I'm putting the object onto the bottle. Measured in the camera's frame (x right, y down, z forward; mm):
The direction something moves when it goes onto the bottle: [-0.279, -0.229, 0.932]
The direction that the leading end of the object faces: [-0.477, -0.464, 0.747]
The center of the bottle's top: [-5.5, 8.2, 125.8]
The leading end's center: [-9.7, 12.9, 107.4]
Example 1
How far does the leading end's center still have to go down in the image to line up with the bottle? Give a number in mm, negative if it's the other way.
0

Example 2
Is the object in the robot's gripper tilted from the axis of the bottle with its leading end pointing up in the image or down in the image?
Up

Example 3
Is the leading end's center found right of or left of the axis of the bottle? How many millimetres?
9 mm left

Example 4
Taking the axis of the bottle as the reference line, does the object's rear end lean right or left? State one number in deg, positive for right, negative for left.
13
